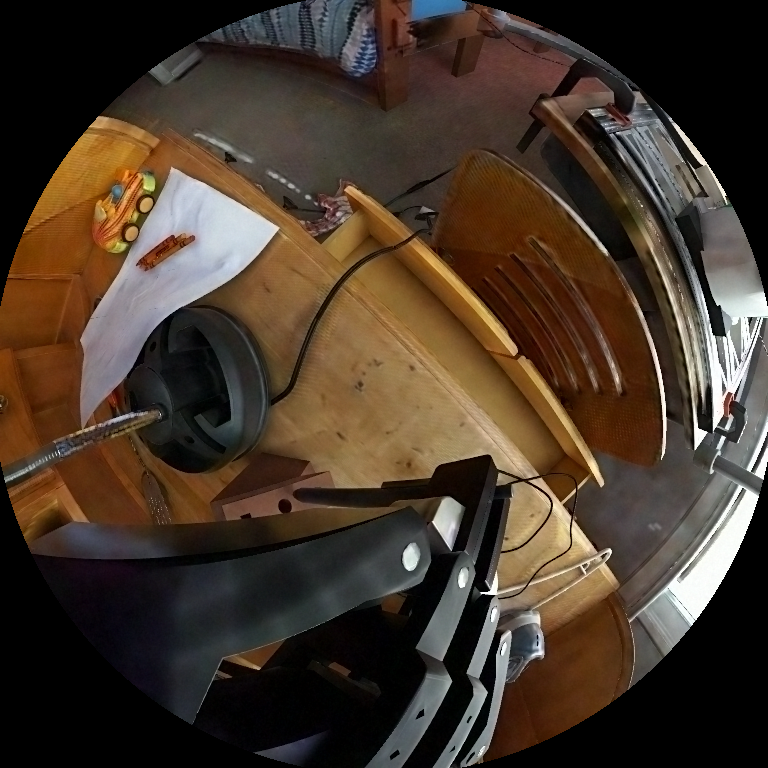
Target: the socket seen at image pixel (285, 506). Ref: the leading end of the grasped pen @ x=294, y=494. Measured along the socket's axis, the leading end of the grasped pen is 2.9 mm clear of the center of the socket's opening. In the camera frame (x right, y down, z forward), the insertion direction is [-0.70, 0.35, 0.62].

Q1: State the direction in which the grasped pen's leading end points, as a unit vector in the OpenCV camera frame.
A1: [-0.73, 0.28, 0.63]
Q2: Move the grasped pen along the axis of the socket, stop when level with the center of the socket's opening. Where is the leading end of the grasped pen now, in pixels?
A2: x=292, y=494
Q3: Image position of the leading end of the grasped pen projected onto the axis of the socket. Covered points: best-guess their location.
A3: x=286, y=506
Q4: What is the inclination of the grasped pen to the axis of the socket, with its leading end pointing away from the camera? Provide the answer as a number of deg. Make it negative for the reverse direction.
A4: -1.9
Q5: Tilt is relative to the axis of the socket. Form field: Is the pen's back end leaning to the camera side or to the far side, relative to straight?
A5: The back end leans 1.9° to the far side.
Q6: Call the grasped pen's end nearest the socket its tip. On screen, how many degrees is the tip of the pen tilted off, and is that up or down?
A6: 3.8°, up
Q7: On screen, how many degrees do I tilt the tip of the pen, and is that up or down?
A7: 3.8°, down
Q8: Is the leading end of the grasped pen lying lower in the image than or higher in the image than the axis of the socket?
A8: higher
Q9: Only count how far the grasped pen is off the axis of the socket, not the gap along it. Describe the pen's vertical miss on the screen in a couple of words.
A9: Too far up
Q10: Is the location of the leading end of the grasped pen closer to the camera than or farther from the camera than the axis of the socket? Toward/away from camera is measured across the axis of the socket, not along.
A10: farther
